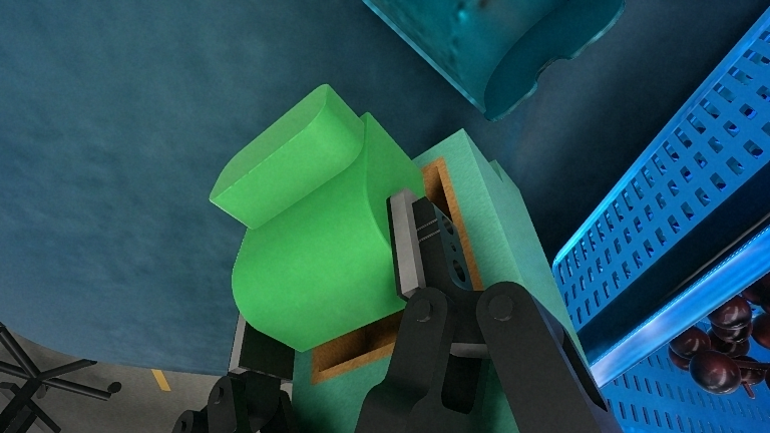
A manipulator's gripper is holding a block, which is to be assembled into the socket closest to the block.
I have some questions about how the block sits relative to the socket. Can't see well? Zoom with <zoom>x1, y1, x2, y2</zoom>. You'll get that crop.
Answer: <zoom>160, 23, 570, 433</zoom>
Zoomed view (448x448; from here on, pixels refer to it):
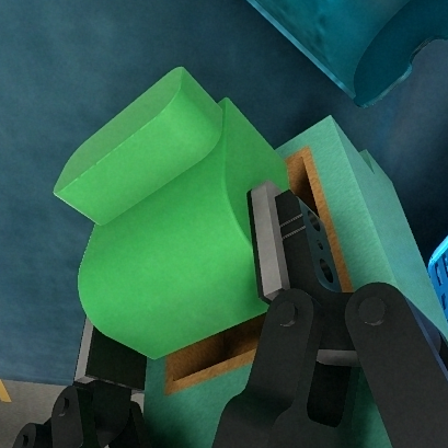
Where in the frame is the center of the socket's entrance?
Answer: (241, 262)
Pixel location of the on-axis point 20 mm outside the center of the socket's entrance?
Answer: (205, 237)
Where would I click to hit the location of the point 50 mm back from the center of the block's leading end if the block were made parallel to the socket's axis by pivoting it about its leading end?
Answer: (118, 184)
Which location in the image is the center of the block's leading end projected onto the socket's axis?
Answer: (234, 257)
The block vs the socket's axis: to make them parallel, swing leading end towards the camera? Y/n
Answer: no
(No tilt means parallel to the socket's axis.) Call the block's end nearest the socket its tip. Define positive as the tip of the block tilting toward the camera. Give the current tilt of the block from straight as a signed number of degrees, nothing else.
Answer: 5
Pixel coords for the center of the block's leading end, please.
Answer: (224, 255)
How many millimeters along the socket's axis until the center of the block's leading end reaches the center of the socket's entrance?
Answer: 4 mm
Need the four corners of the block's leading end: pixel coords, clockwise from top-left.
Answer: (173, 230), (286, 163), (305, 295), (153, 360)
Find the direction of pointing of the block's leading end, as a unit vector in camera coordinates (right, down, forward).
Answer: [0.61, 0.57, 0.55]
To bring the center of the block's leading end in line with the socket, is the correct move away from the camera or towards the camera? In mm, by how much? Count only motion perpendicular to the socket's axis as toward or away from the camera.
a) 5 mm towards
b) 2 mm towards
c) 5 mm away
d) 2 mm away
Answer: a
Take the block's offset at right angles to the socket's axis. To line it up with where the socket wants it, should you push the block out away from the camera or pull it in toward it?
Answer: Pull in
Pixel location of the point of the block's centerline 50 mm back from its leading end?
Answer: (120, 173)
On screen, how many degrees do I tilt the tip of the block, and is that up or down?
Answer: 4°, up
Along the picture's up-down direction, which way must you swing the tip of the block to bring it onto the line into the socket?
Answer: Upward
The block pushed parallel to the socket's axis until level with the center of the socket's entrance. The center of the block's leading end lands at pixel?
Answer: (231, 260)
